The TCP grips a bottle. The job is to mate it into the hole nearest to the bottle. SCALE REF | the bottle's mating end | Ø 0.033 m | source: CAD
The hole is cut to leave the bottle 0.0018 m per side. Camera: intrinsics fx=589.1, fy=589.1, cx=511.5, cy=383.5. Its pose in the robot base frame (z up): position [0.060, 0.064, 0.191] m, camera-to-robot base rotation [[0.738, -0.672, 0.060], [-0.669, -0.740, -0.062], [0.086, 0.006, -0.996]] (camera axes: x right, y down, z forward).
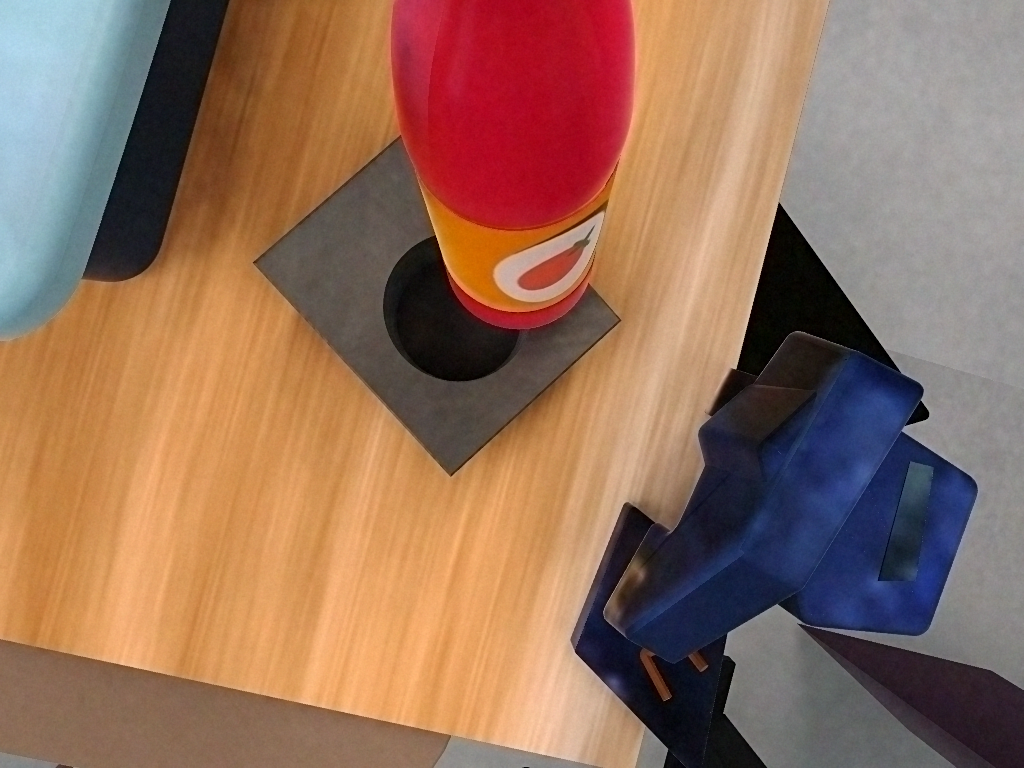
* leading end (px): (519, 262)
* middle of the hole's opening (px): (458, 306)
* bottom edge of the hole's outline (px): (458, 381)
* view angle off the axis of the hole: 7°
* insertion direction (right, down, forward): [-0.09, -0.01, 1.00]
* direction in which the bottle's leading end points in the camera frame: [0.02, 0.22, 0.98]

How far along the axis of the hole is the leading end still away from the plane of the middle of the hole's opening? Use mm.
Hard to tell when looking along the axis: probably 7 to 23 mm. A look from the side would settle it.
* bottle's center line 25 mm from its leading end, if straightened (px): (532, 236)
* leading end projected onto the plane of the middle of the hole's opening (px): (514, 271)

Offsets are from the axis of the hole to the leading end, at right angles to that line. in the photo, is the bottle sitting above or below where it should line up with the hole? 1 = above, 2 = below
1

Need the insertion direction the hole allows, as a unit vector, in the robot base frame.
[0.00, 0.00, -1.00]

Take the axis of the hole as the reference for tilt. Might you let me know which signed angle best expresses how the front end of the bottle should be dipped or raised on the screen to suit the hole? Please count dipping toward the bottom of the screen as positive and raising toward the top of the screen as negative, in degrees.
-13°

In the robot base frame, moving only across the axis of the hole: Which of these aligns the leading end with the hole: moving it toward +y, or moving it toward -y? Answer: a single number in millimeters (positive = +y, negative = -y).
2.7

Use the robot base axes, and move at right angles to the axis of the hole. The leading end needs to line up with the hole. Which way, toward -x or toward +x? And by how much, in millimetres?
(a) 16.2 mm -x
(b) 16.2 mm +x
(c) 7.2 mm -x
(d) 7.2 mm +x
a
